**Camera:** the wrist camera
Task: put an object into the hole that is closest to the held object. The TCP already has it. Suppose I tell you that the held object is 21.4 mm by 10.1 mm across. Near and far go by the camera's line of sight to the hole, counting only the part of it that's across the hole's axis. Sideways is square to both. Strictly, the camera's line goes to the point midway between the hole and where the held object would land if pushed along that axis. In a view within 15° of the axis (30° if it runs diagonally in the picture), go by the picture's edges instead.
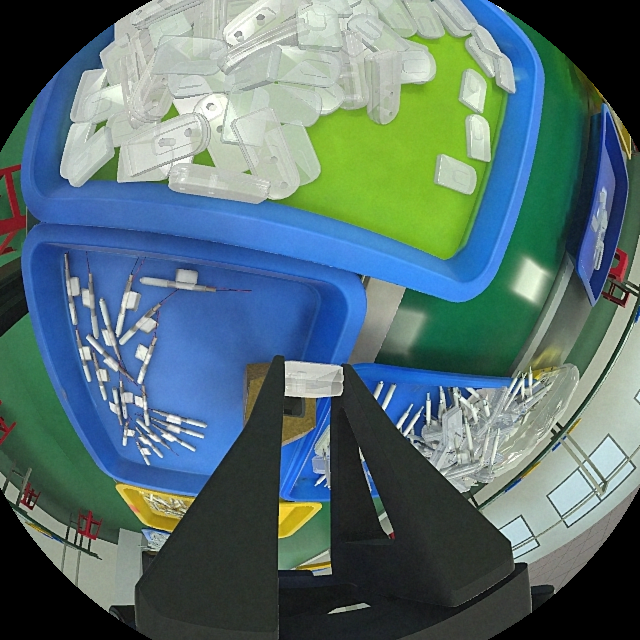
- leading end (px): [294, 386]
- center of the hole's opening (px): [282, 403]
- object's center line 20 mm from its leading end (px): [300, 384]
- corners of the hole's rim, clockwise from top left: [263, 391], [302, 396], [301, 416], [261, 411]
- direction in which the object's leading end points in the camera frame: [-0.24, 0.32, 0.92]
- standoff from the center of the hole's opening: 22 mm
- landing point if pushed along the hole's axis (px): [285, 400]
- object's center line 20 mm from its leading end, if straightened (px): [304, 369]
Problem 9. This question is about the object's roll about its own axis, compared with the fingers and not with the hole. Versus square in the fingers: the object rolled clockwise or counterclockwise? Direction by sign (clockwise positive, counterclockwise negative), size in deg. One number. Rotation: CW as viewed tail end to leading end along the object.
-1
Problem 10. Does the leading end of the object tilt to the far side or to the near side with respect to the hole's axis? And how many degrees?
19° to the far side
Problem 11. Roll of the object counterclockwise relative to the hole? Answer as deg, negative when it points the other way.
2
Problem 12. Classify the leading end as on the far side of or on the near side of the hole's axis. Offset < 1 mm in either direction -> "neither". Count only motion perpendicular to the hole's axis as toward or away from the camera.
far side
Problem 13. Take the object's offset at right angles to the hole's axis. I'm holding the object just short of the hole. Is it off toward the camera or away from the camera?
It's off away from the camera.
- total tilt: 20°
